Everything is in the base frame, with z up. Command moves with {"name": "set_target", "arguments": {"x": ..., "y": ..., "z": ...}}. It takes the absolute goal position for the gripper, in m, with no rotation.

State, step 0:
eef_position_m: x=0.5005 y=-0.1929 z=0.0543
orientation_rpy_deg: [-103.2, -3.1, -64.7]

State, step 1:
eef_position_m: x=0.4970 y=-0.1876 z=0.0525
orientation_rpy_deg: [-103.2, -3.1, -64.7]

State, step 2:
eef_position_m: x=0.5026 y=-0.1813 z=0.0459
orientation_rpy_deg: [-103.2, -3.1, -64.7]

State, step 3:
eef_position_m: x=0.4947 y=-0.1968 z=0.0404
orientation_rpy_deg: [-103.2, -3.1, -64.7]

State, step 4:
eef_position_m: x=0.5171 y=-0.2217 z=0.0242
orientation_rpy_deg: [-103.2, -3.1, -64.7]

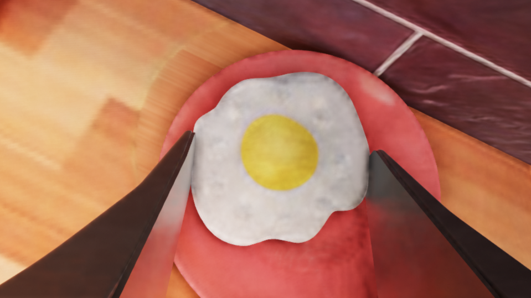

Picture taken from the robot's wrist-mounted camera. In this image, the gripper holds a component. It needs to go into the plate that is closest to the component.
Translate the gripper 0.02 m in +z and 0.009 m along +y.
{"name": "set_target", "arguments": {"x": 0.5171, "y": -0.2127, "z": 0.0442}}
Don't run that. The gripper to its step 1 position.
{"name": "set_target", "arguments": {"x": 0.4970, "y": -0.1876, "z": 0.0525}}
